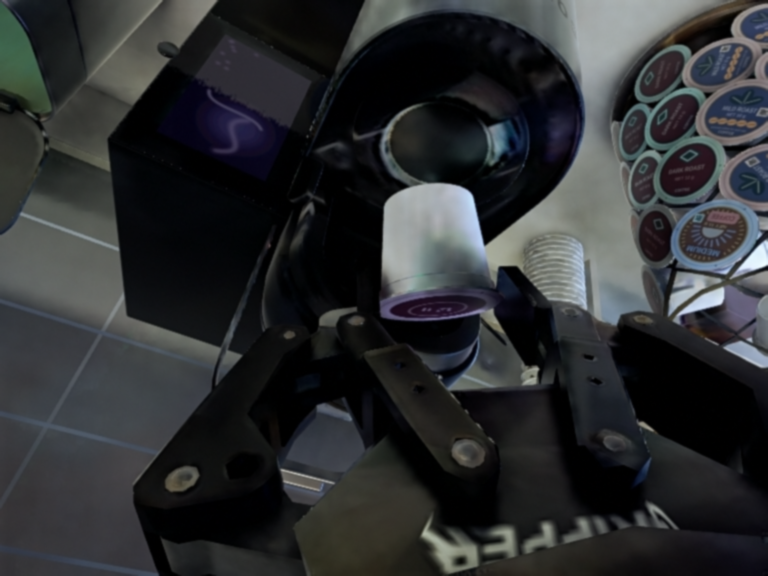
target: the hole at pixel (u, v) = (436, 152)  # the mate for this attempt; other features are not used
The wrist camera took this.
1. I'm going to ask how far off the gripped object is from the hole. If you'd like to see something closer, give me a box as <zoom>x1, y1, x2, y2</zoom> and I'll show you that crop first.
<zoom>270, 0, 650, 380</zoom>
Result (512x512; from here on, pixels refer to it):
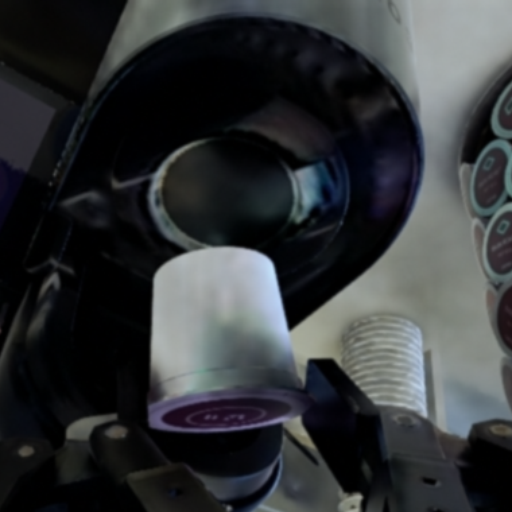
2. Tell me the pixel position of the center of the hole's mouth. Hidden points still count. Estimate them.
(224, 205)
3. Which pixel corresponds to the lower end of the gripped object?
(213, 275)
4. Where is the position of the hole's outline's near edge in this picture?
(236, 138)
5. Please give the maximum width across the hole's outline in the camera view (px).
152 px
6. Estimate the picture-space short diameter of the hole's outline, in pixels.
121 px
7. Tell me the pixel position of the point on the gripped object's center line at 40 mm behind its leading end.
(224, 400)
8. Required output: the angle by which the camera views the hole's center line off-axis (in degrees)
40°
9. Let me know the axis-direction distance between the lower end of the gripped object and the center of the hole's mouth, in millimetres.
44.1 mm
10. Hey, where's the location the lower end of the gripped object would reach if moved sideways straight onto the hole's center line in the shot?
(209, 296)
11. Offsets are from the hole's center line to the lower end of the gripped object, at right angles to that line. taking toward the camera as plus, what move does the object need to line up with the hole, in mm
-9.9 mm
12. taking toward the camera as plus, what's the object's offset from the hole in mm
+9.9 mm
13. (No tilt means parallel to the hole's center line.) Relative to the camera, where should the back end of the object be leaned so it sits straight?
Toward the camera
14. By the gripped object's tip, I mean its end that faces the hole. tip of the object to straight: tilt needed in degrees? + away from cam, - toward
+16°
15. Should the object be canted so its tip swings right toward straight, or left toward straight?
Right
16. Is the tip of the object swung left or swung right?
It's swung left.
